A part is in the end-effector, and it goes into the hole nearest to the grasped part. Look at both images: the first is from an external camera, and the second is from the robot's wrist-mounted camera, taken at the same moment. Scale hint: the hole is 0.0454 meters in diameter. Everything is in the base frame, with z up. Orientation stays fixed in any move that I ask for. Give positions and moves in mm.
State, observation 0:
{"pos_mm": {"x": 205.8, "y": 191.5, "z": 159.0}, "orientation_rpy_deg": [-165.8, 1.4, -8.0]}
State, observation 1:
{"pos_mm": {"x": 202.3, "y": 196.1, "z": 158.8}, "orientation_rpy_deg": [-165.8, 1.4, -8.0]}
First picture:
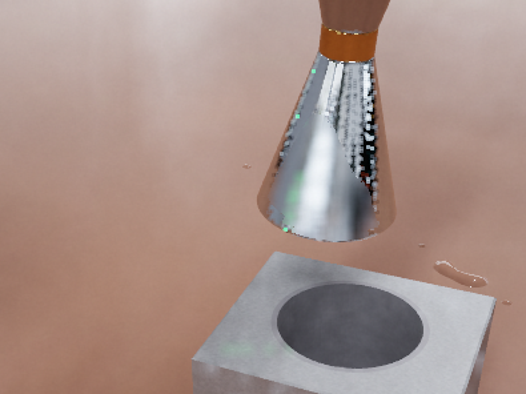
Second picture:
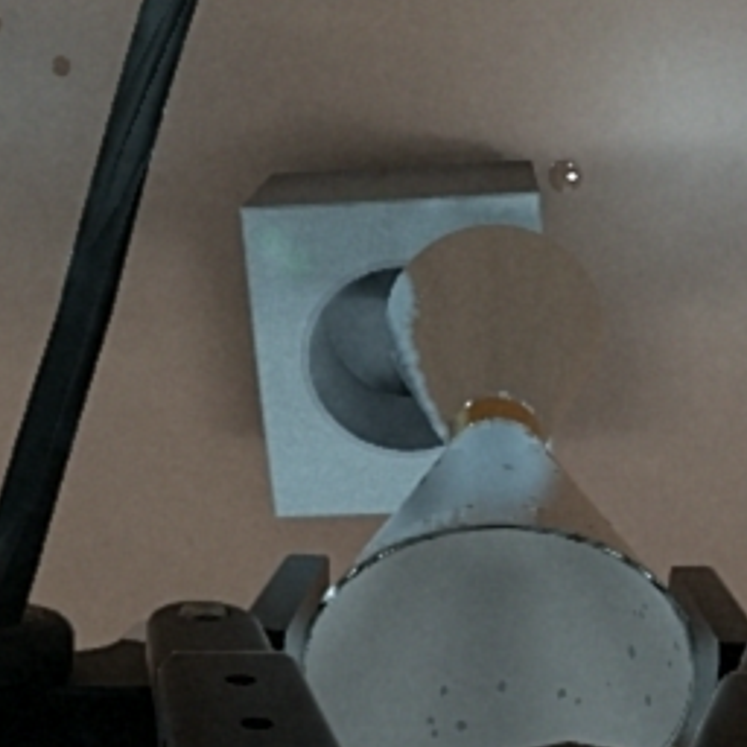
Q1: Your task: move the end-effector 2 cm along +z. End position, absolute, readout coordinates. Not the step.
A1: {"x": 202.3, "y": 196.1, "z": 178.8}
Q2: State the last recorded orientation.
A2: [-165.8, 1.4, -8.0]
